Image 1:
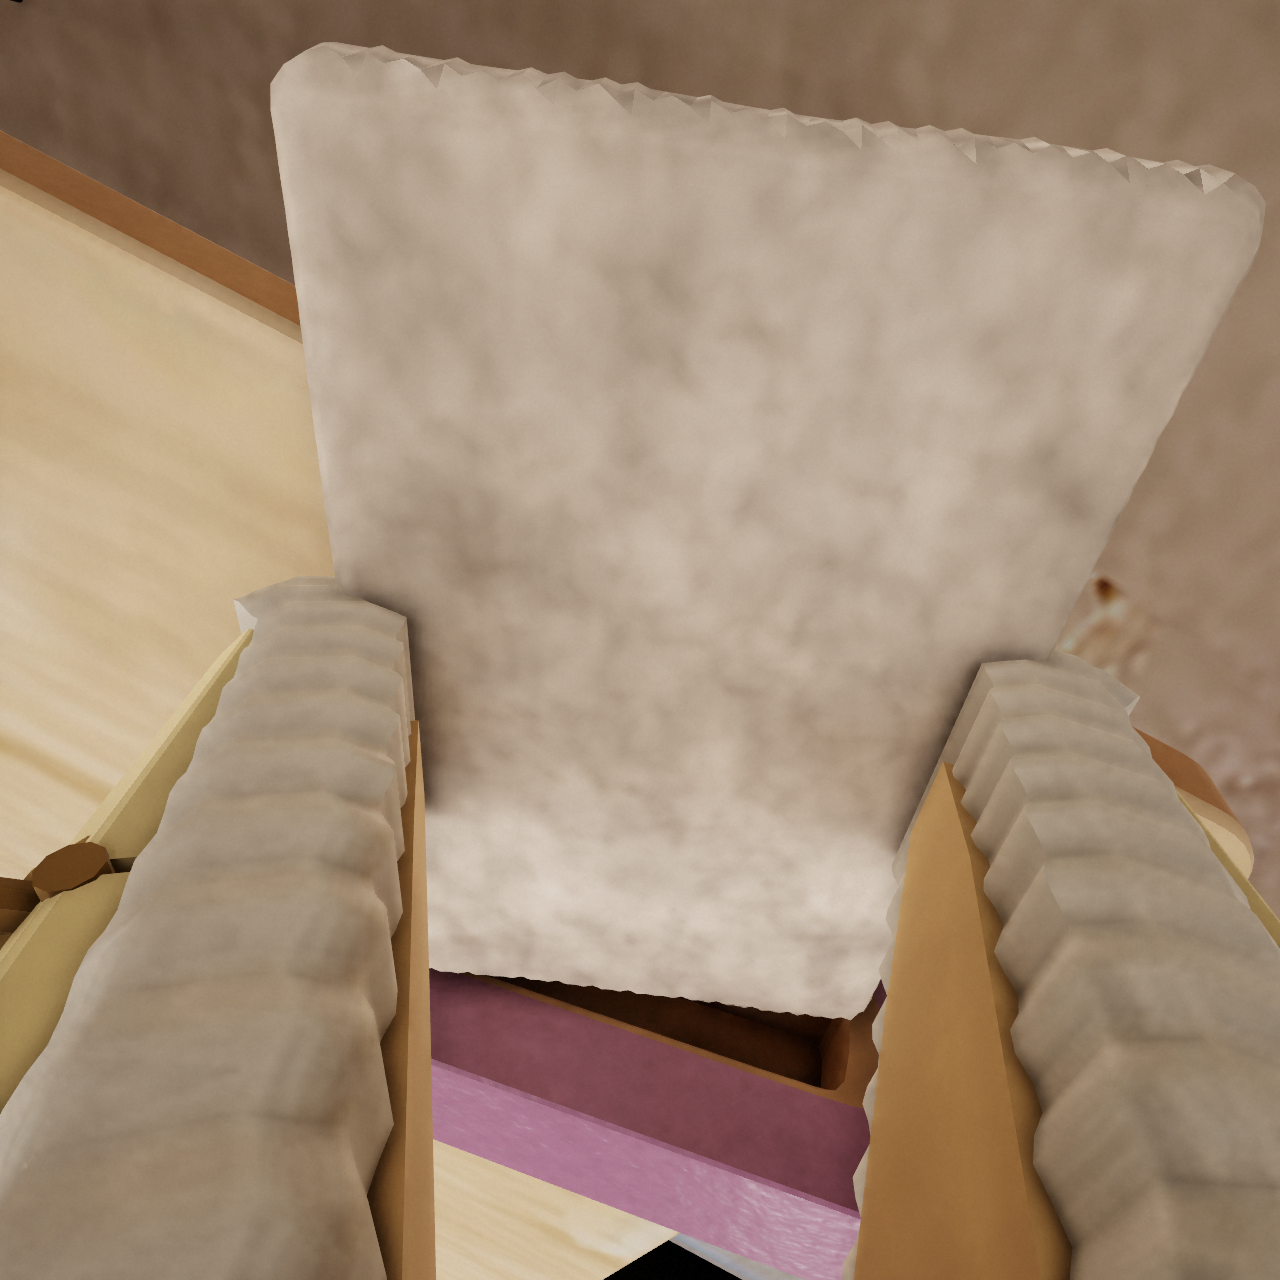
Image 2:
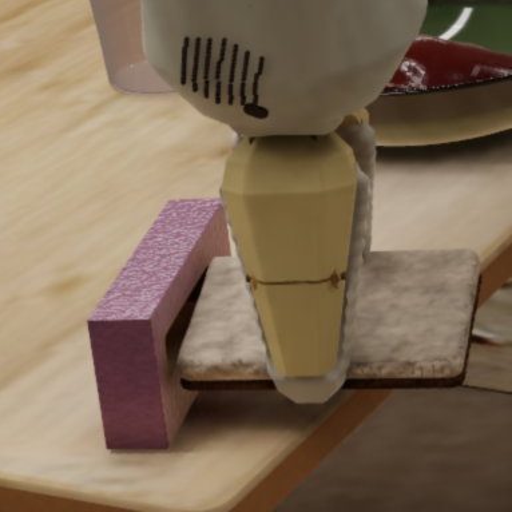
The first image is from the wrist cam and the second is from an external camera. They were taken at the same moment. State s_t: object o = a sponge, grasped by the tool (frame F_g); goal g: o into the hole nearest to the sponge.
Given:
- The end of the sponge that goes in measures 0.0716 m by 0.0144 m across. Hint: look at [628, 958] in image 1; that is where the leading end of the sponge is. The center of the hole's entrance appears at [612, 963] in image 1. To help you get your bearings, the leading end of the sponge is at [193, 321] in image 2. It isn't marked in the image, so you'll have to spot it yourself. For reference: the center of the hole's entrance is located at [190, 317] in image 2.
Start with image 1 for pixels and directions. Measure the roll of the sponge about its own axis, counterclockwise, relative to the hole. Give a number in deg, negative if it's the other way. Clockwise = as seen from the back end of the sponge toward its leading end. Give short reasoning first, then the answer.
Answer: Across its leading end, its midline runs from [408, 932] to [847, 983]
Matched to the hole, that would run from [427, 894] to [852, 1027]
So it's rolled about 12° counterclockwise
=> 12
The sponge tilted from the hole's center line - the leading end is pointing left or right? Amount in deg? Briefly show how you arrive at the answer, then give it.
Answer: Leading end at [628, 958]
50 mm back along its center line: [671, 703]
If it were straight, that would be at [676, 704]
The difference has a component of 4.5 px left
At about 8.61 px/mm, that's 4.5 / 8.61 = 0.5 mm
Its back end leans asin(0.5 / 50) = 1° that way, so its leading end points right
=> right, 1 degree
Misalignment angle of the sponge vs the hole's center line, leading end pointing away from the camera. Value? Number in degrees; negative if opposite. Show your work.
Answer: Leading end at [628, 958]
50 mm back along its center line: [671, 703]
If it were straight, that would be at [676, 704]
The difference has a component of 0.4 px away from the camera
At about 5.22 px/mm, that's 0.4 / 5.22 = 0.1 mm
Its back end leans asin(0.1 / 50) = 0° that way
=> 0
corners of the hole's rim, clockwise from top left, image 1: [423, 856], [849, 989], [849, 1098], [368, 937]
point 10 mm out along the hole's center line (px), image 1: [618, 924]
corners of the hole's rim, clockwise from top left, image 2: [209, 261], [214, 299], [169, 378], [163, 337]
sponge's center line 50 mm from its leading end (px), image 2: [323, 318]
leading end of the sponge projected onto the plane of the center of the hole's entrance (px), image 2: [188, 321]
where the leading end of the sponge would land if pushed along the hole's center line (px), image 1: [627, 964]
